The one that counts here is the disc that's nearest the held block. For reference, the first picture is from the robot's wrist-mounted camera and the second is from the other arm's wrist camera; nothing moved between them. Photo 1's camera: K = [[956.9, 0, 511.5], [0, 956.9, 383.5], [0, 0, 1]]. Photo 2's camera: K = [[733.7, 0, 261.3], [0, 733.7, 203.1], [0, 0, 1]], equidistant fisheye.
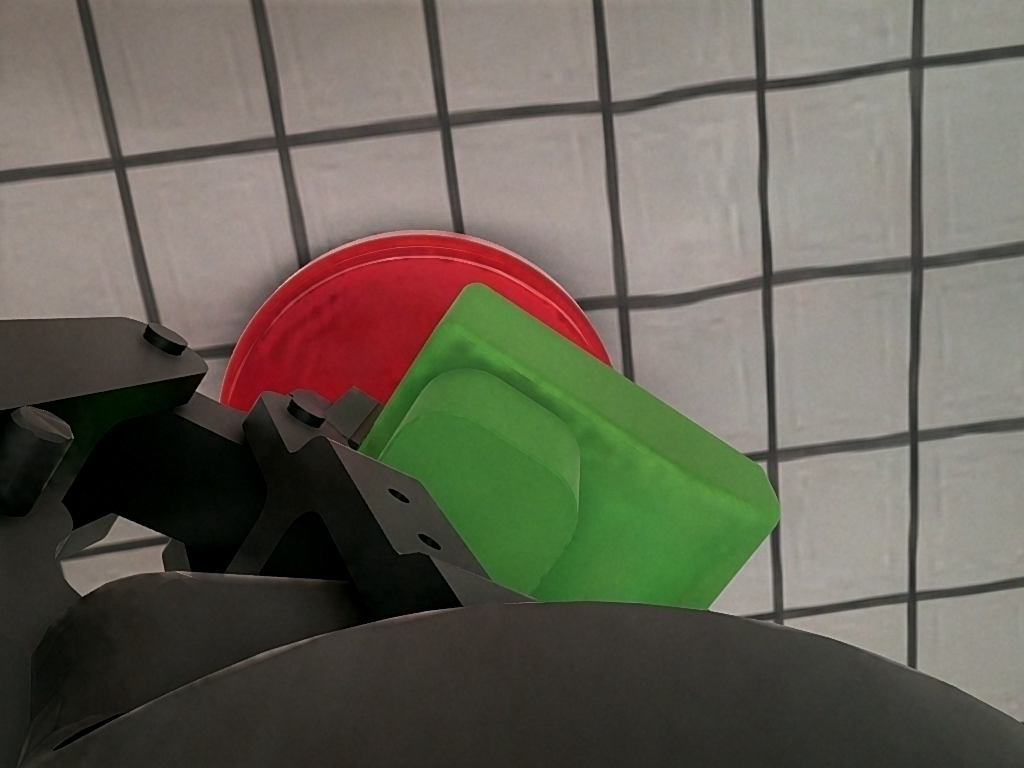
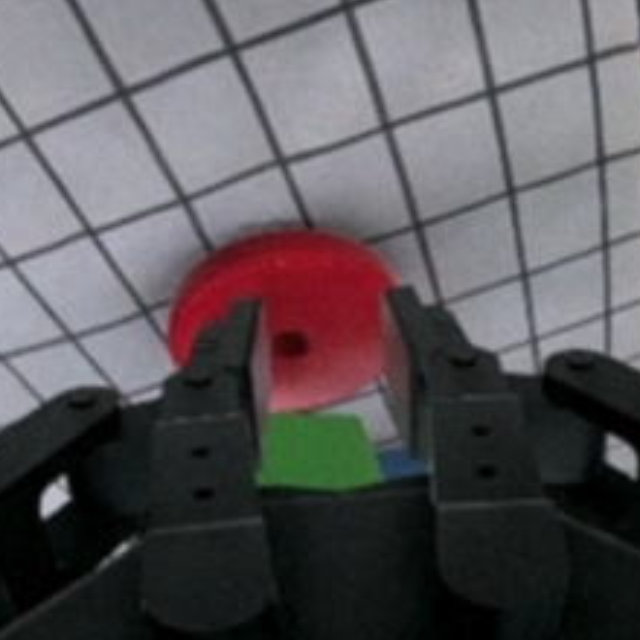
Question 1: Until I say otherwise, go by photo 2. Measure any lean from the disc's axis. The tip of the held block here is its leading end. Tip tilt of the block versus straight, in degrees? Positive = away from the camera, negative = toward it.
+2°

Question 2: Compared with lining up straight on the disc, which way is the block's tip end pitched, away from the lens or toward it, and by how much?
Away from the lens, 2°

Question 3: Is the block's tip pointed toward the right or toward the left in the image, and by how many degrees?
Toward the left, 8°

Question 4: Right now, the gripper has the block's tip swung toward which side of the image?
Left

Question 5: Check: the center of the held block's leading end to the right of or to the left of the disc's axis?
Left

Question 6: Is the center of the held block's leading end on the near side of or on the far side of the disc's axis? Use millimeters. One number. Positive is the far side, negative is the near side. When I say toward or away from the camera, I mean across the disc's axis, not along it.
+7.3

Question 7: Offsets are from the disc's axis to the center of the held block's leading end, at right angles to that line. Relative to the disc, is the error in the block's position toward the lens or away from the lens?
Away from the lens

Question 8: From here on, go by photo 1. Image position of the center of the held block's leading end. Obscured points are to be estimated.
(525, 511)

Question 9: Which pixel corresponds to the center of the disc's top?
(422, 442)

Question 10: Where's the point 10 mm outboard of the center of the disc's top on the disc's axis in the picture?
(421, 457)

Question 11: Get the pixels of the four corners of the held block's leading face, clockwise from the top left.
(472, 274), (770, 471), (571, 719), (295, 549)

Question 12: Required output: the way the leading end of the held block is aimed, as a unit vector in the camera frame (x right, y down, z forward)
[0.08, -0.28, 0.96]

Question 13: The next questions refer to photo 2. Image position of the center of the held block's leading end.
(248, 466)

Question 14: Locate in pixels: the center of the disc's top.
(289, 345)

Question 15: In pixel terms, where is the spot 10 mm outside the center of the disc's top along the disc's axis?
(292, 365)

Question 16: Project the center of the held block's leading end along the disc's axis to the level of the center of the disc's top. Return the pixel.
(242, 361)

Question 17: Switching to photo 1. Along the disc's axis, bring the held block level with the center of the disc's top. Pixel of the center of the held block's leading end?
(508, 427)

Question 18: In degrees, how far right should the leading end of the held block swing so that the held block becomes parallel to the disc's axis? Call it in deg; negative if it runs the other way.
-8
